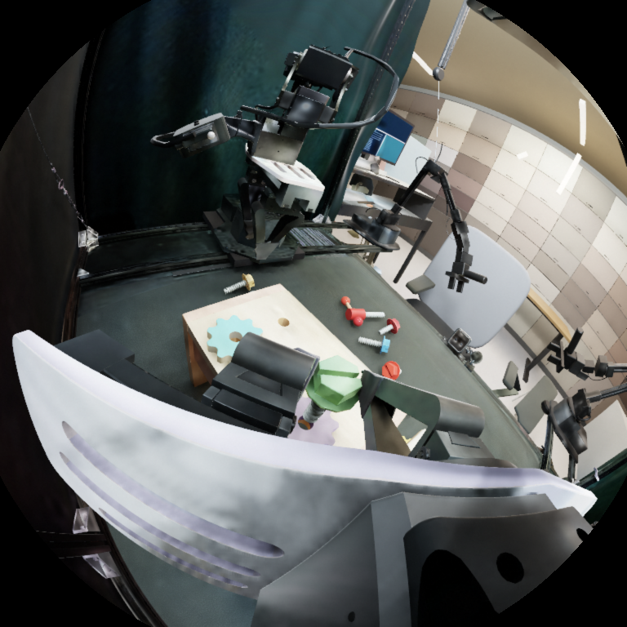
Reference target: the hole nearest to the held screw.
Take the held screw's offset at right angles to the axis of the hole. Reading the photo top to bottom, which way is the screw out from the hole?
Toward the top
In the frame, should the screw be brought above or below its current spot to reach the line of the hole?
Below
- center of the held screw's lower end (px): (309, 416)
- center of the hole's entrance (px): (305, 422)
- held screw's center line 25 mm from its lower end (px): (320, 401)
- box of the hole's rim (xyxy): [298, 415, 313, 429]
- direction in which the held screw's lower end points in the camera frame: [-0.30, 0.72, 0.62]
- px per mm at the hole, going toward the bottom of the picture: 1.2
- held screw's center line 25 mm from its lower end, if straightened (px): (320, 401)
